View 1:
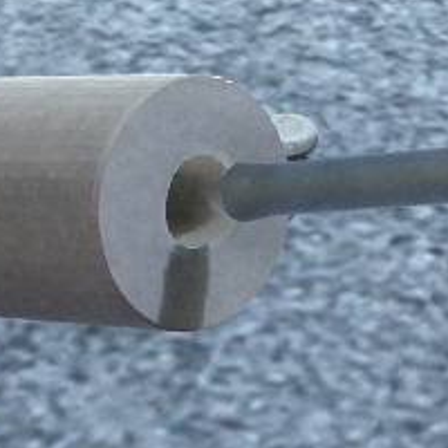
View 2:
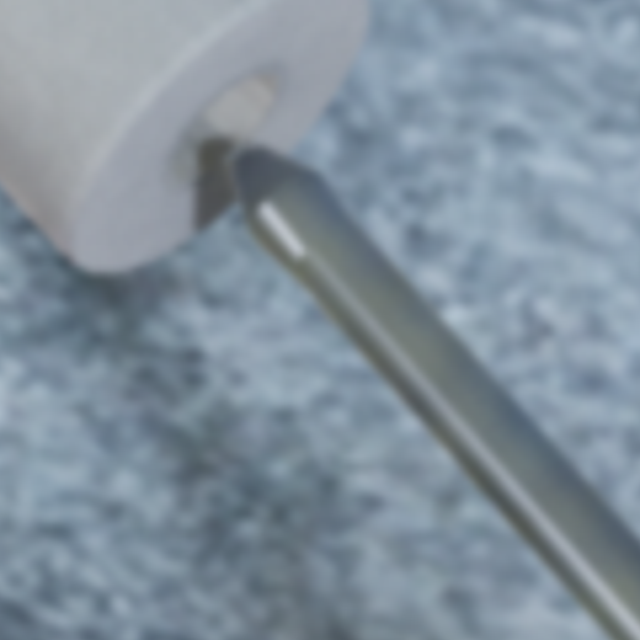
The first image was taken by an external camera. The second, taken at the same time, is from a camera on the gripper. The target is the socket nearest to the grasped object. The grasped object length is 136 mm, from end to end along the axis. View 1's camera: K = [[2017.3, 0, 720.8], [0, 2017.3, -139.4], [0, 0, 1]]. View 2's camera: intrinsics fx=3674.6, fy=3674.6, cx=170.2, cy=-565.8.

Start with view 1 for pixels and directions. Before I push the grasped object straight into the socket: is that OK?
Not yet. Swing the grasped object's rear end 5.0° toward the bottom of the picture and 2.1° to the far side, pivoting on its leading end. Then push it straight in.
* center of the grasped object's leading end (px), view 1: [216, 194]
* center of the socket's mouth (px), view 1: [199, 201]
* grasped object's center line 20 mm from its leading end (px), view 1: [415, 174]
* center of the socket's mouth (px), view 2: [224, 127]
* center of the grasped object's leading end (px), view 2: [246, 160]
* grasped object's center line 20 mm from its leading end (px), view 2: [531, 473]
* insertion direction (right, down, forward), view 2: [-0.65, -0.60, 0.47]
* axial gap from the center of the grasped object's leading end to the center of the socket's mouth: 0.21 cm
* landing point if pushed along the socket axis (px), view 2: [216, 129]
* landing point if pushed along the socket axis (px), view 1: [196, 194]

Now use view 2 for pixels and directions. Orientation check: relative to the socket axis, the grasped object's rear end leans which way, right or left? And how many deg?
left, 1.2°
